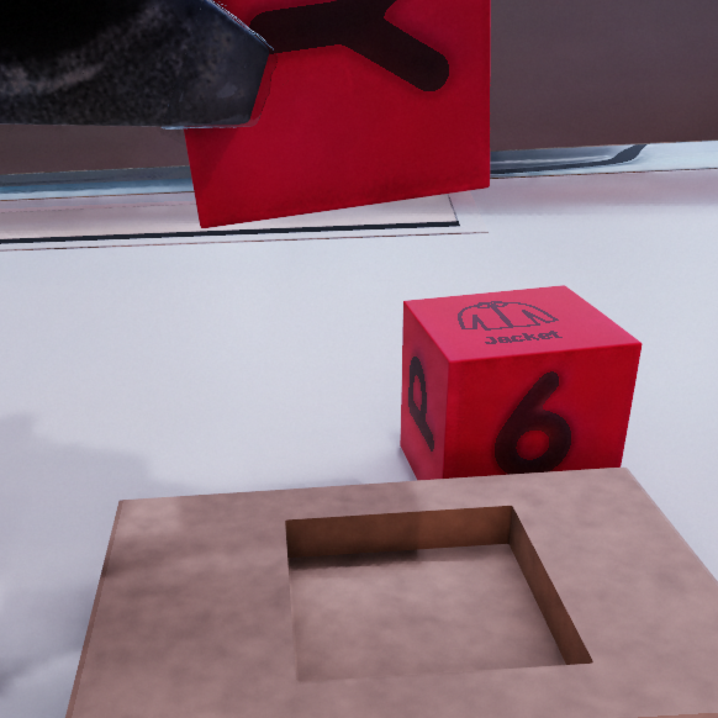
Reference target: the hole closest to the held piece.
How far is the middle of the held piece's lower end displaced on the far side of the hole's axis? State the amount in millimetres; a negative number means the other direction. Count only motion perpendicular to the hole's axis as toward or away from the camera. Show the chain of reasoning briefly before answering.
Leading end at (328,179), hole at (418,582)
Gap along the axis ≈ 79.3 mm
Pushed straight in, it lands at (337,516)
Its miss has a component of 64.6 px away from the camera
Scale that way ≈ 2.5 px/mm
Offset = 64.6 / 2.5 = 25.8 mm
Answer: 25.8
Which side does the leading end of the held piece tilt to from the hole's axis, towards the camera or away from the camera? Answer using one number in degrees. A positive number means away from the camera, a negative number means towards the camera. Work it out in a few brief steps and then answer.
If it were straight, the held piece would be seen about 79° from end-on
It's seen about 78° from end-on
Its tail end leans 79 - 78 = 1° towards the camera, so its leading end points away from the camera
Answer: 1
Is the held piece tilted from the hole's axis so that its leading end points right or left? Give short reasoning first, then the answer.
Leading end at (328,179)
20 mm back along its center line: (319,68)
If it were straight, that would be at (325,67)
The difference has a component of 6.6 px left
At about 5.39 px/mm, that's 6.6 / 5.39 = 1.2 mm
Its tail end leans asin(1.2 / 20) = 3° that way, so its leading end points right
Answer: Right
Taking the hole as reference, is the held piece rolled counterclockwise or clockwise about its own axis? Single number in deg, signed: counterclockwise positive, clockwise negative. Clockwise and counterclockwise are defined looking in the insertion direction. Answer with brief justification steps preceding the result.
Across its leading end, its midline runs from (202,197) to (455,160)
Matched to the hole, that would run from (202,196) to (456,161)
So it's rolled about 1° counterclockwise
Answer: 1
